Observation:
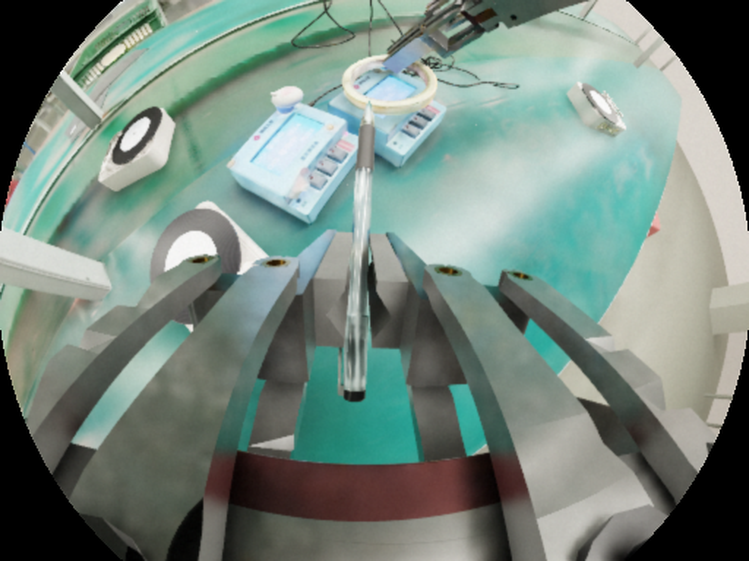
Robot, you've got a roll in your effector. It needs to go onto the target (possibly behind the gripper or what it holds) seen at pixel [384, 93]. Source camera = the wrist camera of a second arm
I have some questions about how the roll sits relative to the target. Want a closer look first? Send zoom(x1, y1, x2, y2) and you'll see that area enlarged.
zoom(280, 0, 500, 220)
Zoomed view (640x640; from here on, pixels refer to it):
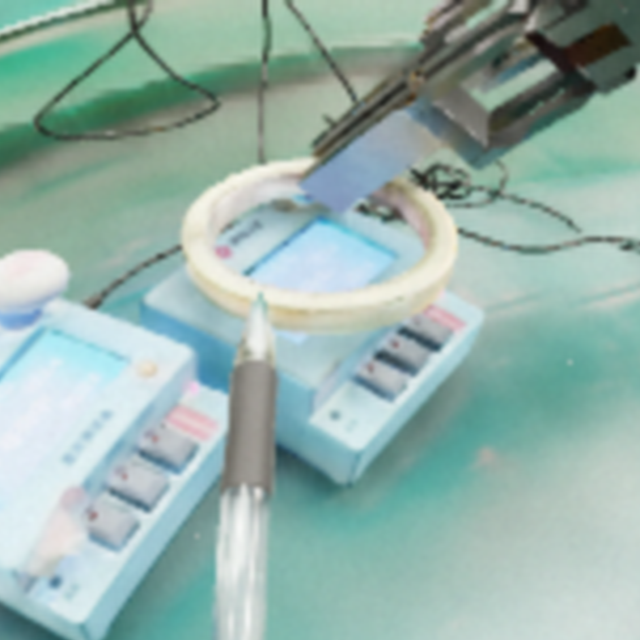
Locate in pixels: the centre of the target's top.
(304, 270)
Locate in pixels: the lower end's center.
(319, 249)
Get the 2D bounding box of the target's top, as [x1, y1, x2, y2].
[137, 183, 453, 390]
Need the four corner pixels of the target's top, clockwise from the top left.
(137, 300), (295, 183), (453, 258), (314, 390)
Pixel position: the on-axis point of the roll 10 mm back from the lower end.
(319, 228)
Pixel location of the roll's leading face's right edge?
(452, 263)
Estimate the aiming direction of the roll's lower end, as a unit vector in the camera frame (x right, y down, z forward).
[0.04, 0.15, 0.99]
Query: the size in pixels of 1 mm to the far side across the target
1.6
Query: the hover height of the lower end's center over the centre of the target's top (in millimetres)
14.3
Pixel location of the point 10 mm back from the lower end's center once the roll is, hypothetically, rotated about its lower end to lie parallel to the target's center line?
(322, 228)
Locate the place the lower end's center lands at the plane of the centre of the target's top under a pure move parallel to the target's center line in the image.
(314, 276)
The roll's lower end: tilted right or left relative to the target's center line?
Right
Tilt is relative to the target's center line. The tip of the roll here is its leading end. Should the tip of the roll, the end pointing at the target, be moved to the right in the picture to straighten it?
No
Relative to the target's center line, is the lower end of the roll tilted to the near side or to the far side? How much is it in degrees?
1 degree to the far side
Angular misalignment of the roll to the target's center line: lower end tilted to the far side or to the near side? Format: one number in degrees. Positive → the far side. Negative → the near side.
1
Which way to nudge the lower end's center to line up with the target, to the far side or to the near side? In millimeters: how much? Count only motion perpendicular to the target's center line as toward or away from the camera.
Unclear from this view: somewhere between 4.0 mm to the near side and 8.0 mm to the far side. A closer look or another angle would help.
